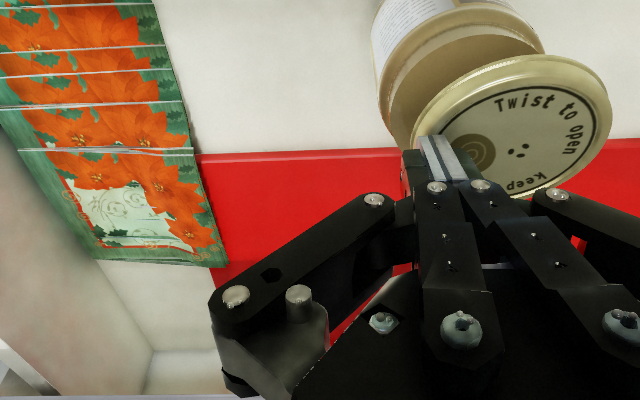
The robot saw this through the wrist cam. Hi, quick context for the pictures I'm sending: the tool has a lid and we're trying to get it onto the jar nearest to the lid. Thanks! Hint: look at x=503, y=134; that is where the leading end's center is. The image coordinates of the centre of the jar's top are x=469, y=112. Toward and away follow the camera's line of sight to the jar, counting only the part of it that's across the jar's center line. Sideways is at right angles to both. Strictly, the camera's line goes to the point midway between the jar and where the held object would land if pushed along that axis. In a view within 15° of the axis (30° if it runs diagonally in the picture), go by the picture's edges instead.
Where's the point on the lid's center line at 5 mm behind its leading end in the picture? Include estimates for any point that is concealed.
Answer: x=506, y=143
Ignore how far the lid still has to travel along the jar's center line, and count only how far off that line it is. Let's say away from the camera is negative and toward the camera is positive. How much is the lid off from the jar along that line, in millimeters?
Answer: -6.3 mm
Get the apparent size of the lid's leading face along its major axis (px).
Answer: 206 px
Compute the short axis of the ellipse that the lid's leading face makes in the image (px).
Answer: 126 px
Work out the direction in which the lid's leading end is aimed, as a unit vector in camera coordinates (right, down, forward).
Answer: [0.00, -0.79, 0.62]
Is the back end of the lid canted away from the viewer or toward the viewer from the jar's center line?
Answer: away
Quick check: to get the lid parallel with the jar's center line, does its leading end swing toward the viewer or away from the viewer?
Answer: away
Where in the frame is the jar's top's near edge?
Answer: x=437, y=47
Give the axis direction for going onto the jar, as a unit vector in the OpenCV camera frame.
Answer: [0.02, -0.68, 0.74]
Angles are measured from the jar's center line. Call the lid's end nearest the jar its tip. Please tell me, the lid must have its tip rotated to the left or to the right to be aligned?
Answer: To the left.
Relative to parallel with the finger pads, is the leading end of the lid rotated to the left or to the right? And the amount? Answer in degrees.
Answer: left, 1 deg
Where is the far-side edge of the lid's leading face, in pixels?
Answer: x=526, y=184
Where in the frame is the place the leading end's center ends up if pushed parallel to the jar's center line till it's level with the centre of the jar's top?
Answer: x=492, y=114
